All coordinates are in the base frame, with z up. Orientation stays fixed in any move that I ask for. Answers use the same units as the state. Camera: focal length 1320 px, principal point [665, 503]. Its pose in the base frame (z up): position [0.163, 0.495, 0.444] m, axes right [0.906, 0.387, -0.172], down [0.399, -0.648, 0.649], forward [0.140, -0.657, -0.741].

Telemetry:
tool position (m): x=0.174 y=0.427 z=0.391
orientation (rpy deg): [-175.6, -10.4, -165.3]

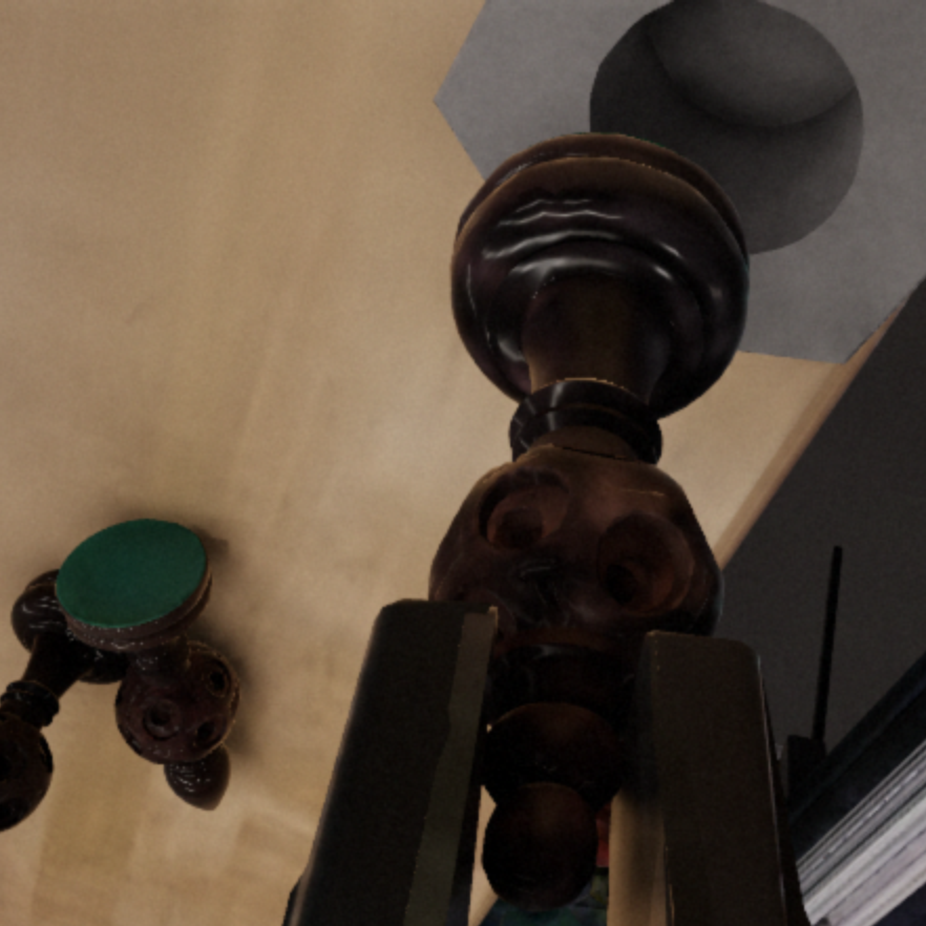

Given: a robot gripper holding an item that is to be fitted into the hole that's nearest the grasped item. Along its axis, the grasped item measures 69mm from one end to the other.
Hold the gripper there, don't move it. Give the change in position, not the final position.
x=0.000 y=0.000 z=0.000
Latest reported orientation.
[-175.6, -10.4, -165.3]
